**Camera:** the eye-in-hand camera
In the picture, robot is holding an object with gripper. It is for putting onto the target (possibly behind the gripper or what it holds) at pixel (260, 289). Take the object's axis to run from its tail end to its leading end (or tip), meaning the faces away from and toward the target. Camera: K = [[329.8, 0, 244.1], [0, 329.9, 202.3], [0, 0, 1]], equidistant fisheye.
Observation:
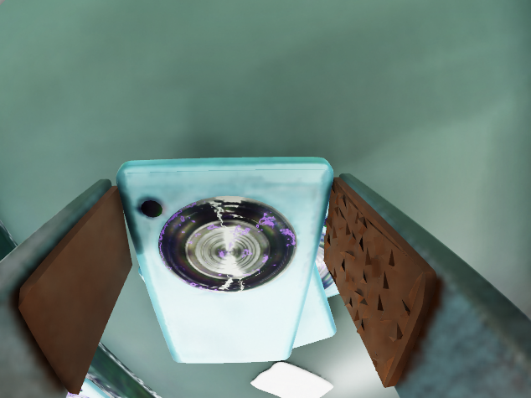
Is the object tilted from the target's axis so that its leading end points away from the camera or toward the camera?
Toward
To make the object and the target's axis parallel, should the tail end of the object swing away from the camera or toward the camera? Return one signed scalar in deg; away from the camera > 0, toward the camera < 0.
-11
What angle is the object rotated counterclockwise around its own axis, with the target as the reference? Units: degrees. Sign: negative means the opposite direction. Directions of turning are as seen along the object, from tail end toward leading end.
-21
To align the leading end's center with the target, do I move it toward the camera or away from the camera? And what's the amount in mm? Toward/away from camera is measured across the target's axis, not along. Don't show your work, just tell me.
Away, 25 mm
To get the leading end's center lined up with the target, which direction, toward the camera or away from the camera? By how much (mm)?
Away, 25 mm
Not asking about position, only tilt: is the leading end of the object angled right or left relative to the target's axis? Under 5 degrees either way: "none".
none
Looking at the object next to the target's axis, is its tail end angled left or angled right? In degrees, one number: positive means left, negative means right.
-1
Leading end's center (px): [228, 286]
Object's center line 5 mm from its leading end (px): [228, 298]
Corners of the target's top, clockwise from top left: [156, 217], [281, 171], [336, 336], [246, 362]
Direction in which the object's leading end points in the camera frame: [-0.05, -0.62, 0.79]
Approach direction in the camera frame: [-0.03, -0.45, 0.89]
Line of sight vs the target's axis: 42 degrees
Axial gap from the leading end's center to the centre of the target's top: 27 mm
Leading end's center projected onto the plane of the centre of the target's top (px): [229, 245]
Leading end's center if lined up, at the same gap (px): [264, 331]
